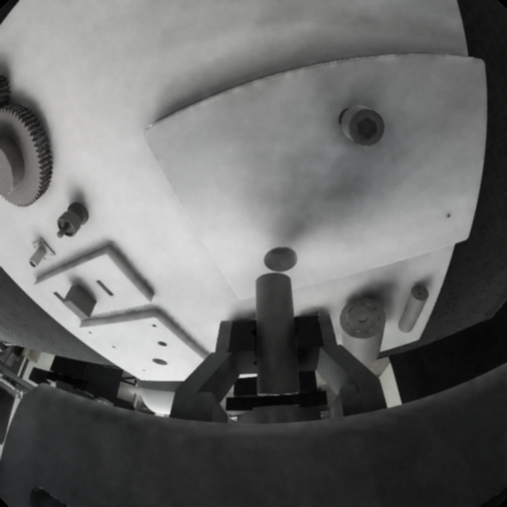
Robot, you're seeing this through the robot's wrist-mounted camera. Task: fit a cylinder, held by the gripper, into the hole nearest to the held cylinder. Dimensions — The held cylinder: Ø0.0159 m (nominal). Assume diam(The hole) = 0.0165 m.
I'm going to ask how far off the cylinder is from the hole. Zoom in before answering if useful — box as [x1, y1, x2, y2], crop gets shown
[140, 200, 400, 460]
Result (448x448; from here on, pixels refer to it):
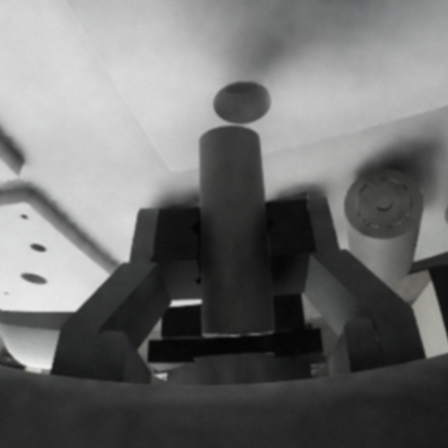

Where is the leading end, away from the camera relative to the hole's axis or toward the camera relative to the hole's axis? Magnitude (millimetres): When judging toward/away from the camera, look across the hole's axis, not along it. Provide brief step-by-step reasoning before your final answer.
Leading end at (229, 139), hole at (242, 103)
Gap along the axis ≈ 15.4 mm
Pushed straight in, it lands at (226, 99)
Its miss has a component of 5.8 px toward the camera
Scale that way ≈ 2.53 px/mm
Offset = 5.8 / 2.53 = 2.3 mm
So: 2.3 mm toward

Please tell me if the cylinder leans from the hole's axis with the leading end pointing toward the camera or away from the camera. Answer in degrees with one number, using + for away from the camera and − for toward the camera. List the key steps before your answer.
Leading end at (229, 139)
30 mm back along its center line: (235, 253)
If it were straight, that would be at (235, 241)
The difference has a component of 14.6 px away from the camera
At about 1.99 px/mm, that's 14.6 / 1.99 = 7.3 mm
Its back end leans asin(7.3 / 30) = 14° that way, so its leading end points toward the camera
So: -14
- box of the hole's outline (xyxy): [214, 82, 271, 123]
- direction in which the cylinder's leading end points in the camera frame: [-0.01, -0.83, 0.56]
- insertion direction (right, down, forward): [0.00, -0.66, 0.75]
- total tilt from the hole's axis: 14°
